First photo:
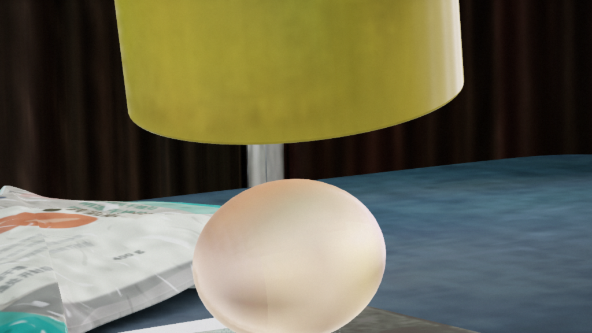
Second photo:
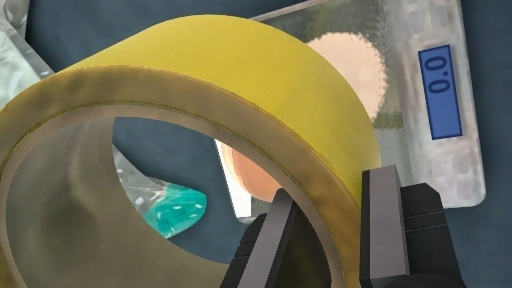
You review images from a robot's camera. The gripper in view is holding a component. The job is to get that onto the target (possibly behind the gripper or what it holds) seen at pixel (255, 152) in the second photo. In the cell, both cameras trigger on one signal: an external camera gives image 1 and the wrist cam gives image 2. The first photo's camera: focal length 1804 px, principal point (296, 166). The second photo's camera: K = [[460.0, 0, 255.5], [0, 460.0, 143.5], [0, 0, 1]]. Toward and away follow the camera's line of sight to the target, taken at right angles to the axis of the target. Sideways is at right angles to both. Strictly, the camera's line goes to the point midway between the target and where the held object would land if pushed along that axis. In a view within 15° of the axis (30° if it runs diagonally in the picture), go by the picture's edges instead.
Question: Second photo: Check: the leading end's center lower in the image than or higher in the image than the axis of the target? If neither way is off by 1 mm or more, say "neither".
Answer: Higher
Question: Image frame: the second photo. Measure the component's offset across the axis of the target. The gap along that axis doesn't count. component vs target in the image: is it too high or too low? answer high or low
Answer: high
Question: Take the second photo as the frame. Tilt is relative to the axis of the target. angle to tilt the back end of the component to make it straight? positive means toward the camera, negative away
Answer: -2°
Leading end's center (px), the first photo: (295, 94)
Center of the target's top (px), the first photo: (290, 181)
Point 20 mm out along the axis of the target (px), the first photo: (288, 115)
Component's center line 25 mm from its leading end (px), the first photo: (288, 14)
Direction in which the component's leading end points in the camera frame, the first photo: [0.09, 0.95, 0.30]
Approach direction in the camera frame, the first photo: [0.03, 0.99, 0.12]
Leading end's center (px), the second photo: (223, 169)
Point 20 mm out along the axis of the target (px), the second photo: (233, 171)
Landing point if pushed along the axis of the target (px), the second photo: (254, 145)
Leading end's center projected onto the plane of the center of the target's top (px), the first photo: (298, 180)
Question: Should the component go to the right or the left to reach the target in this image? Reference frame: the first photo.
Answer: The left
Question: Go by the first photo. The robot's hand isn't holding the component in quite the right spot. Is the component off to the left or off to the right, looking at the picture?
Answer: It's off to the right.
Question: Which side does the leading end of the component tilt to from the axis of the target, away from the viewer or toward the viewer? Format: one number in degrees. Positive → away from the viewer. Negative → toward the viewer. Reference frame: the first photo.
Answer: +11
